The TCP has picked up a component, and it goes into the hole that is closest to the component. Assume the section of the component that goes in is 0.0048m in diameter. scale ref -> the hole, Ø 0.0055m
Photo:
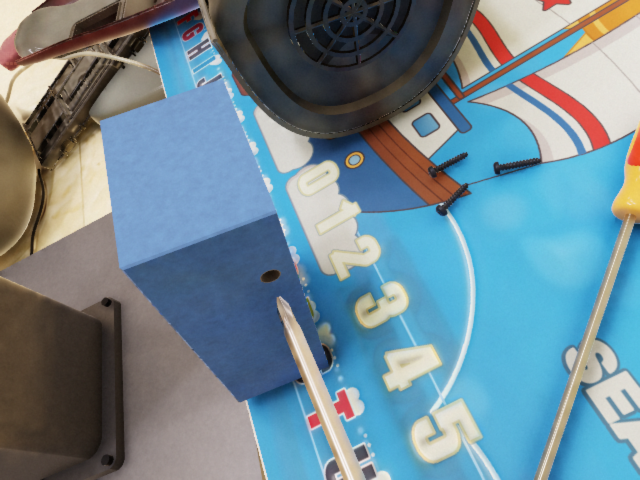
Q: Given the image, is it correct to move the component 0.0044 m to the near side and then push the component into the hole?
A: Not yet. Tilt the component's back end 3° left and 5° to the near side, pivoting on its leading end. Then make that move, and guide it straight in.
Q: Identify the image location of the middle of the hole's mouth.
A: (270, 276)
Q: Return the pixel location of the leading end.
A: (278, 297)
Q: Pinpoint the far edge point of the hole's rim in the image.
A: (272, 281)
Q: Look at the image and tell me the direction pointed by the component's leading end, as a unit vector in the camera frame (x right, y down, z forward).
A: [-0.39, -0.78, 0.50]
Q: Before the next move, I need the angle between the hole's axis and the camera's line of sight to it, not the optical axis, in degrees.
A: 56°
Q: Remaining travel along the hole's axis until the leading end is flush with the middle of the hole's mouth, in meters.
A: 0.0047 m
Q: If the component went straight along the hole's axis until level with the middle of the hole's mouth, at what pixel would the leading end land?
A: (273, 284)
